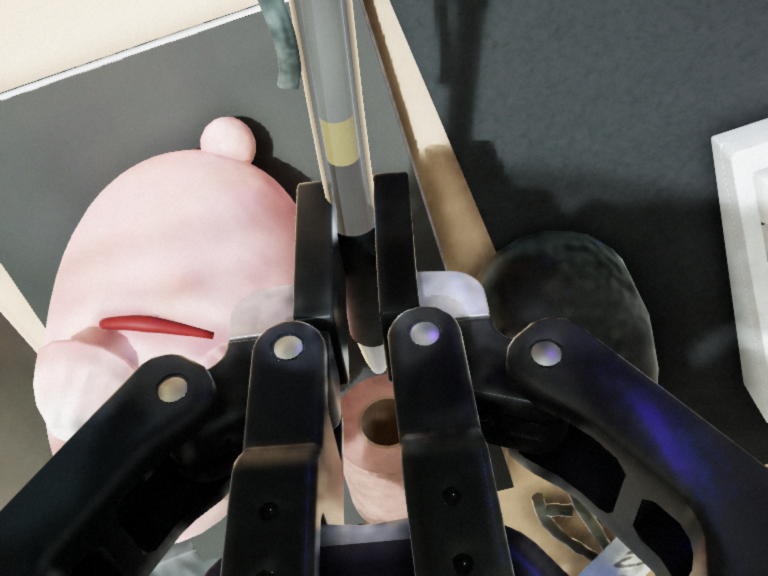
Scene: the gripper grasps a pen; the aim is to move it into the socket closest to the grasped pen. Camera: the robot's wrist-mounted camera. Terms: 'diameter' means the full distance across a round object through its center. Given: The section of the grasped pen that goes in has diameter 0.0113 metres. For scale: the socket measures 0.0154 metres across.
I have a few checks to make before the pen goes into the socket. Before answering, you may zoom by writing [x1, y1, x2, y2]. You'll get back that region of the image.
[260, 290, 480, 510]
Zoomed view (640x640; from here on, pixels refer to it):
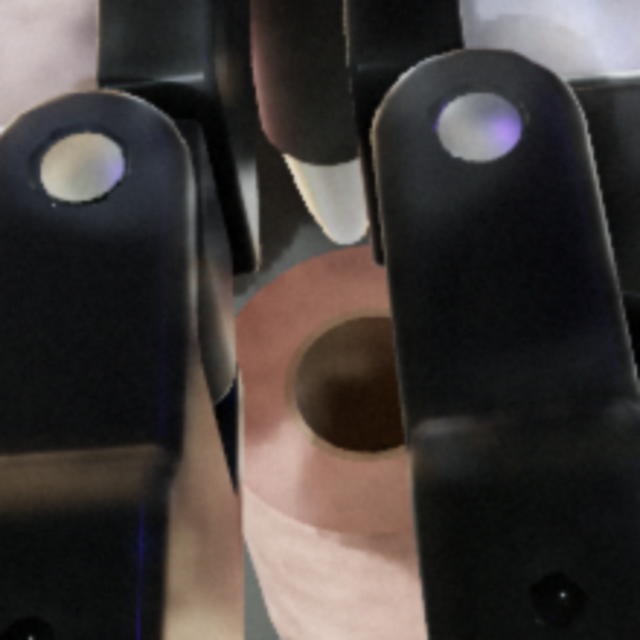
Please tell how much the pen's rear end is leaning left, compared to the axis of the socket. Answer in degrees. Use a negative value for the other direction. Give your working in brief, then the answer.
Leading end at (345, 227)
30 mm back along its center line: (314, 18)
If it were straight, that would be at (306, 19)
The difference has a component of 8.8 px right
At about 12.66 px/mm, that's 8.8 / 12.66 = 0.7 mm
Its rear end leans asin(0.7 / 30) = 1° that way, so its leading end points left
=> -1
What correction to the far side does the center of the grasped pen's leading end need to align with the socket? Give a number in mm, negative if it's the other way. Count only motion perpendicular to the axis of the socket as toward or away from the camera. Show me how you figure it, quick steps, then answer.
Leading end at (345, 227), socket at (370, 383)
Gap along the axis ≈ 30.8 mm
Pushed straight in, it lands at (378, 395)
Its miss has a component of 13.9 px to the near side
Scale that way ≈ 8.81 px/mm
Offset = 13.9 / 8.81 = 1.6 mm
=> 1.6
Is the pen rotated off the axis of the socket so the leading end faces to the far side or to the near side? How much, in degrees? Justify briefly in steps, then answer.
If it were straight, the pen would be seen about 34° from end-on
It's seen about 34° from end-on
Its rear end leans 34 - 34 = 0°
=> 0°
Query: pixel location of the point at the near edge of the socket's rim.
(384, 451)
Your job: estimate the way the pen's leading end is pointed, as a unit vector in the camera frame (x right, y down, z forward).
[0.08, 0.63, 0.77]
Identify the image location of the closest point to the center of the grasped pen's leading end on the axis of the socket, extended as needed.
(337, 214)
